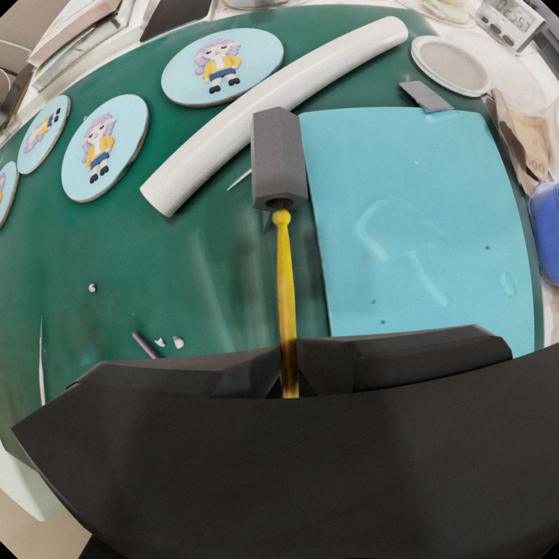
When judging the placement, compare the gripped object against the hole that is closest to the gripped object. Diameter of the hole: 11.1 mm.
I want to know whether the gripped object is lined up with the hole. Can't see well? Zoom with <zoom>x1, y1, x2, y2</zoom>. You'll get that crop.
<zoom>230, 170, 330, 270</zoom>
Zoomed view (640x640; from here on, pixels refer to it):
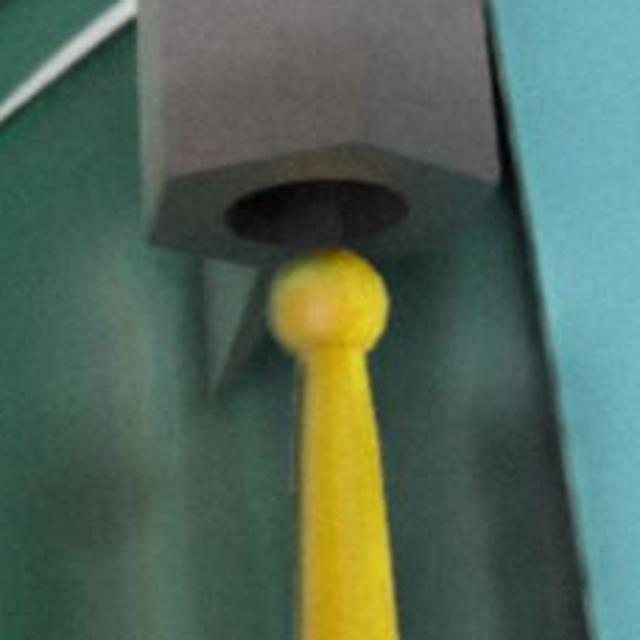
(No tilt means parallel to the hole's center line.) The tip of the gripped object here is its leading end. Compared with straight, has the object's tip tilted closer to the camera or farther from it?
Closer to the camera.
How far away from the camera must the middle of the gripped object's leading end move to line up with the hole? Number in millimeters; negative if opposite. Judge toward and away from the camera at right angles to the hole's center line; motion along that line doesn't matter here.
-2
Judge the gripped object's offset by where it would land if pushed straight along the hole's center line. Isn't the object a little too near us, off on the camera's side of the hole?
No
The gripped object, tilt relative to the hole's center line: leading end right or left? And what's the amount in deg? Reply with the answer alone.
0 deg
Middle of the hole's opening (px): [317, 214]
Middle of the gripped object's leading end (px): [323, 248]
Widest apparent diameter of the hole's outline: 186 px
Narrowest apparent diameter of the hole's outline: 66 px
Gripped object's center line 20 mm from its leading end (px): [342, 580]
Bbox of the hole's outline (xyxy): [224, 179, 410, 245]
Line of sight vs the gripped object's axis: 73 deg
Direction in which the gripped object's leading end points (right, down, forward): [-0.06, -1.00, 0.03]
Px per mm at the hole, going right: 17.0
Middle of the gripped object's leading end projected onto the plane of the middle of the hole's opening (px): [321, 223]
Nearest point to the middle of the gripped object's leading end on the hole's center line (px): [318, 240]
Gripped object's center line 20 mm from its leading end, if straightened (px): [345, 578]
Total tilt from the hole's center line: 3 deg
